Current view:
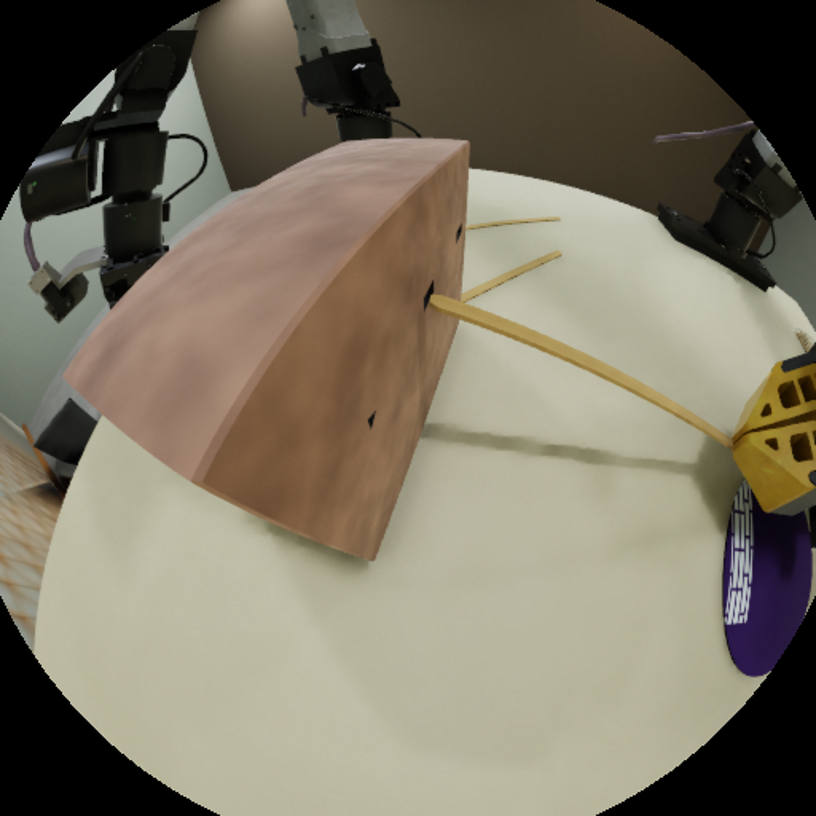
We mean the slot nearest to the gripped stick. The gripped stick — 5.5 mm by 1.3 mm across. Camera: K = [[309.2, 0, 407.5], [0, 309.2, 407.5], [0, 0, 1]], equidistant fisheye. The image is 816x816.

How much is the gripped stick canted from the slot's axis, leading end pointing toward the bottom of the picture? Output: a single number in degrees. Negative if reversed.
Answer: -8
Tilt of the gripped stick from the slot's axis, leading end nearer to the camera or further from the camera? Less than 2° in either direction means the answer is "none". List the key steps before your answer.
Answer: If it were straight, the gripped stick would be seen about 77° from end-on
It's seen about 92° from end-on
Its tail end leans 92 - 77 = 15° further from the camera, so its leading end points nearer to the camera
So: nearer
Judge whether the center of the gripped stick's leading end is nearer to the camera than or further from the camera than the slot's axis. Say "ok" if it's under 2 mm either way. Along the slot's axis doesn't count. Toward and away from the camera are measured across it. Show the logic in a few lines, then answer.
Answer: Leading end at (429, 300), slot at (429, 294)
Gap along the axis ≈ 2.3 mm
Pushed straight in, it lands at (419, 298)
Its miss has a component of 8.6 px nearer to the camera
Scale that way ≈ 0.97 px/mm
Offset = 8.6 / 0.97 = 8.9 mm
So: nearer
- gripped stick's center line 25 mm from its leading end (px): (527, 336)
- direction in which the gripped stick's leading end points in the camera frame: [-0.95, -0.29, -0.07]
